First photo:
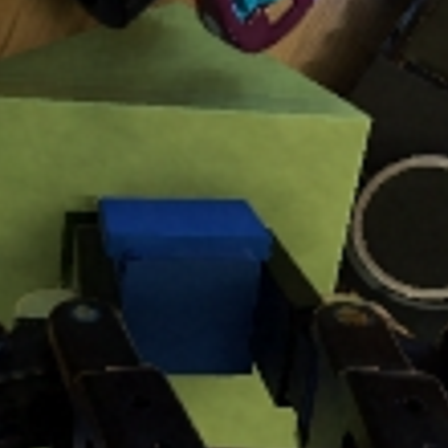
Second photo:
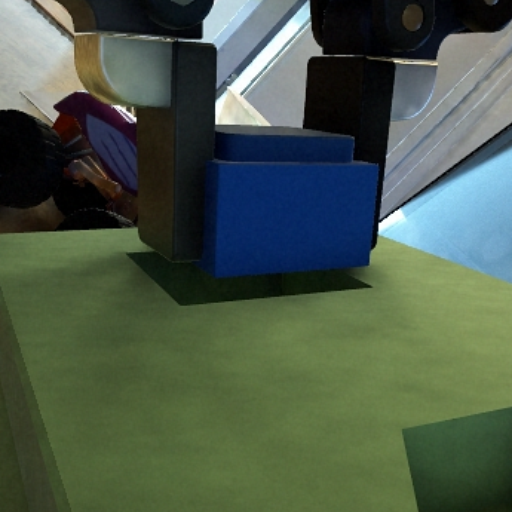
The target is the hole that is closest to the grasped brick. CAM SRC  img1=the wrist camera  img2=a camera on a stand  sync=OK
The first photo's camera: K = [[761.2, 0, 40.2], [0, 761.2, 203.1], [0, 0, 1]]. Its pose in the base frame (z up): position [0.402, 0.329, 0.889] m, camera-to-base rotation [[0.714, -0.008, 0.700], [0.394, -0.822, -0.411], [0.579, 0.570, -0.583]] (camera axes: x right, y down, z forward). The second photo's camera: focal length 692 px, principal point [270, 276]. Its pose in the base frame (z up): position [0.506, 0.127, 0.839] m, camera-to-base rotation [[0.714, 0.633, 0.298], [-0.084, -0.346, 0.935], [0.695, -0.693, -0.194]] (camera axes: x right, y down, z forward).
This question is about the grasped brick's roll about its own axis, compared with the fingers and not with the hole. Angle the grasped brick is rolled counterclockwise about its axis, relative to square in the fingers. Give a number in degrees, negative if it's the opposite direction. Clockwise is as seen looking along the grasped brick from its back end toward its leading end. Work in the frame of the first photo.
0.0
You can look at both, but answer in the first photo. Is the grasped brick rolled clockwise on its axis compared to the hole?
no
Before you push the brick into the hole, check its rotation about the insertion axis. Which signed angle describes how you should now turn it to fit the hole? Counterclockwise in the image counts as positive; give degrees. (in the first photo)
-2.1°
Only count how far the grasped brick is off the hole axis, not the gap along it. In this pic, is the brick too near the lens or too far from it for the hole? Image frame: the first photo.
Too near
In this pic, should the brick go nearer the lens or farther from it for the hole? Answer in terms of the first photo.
Farther
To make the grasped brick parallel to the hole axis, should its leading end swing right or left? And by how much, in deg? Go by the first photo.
0.7° right
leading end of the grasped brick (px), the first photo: [167, 264]
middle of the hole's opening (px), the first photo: [136, 286]
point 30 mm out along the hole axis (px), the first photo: [153, 359]
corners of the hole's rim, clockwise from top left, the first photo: [64, 210], [224, 219], [202, 357], [54, 349]
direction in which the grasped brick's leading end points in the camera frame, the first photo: [-0.01, -0.37, 0.93]
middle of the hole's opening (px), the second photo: [241, 269]
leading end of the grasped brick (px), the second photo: [257, 251]
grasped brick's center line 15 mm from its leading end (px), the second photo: [261, 176]
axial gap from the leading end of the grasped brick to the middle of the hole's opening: 1.5 mm
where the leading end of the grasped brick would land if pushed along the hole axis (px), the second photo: [256, 258]
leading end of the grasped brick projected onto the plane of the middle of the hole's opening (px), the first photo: [166, 261]
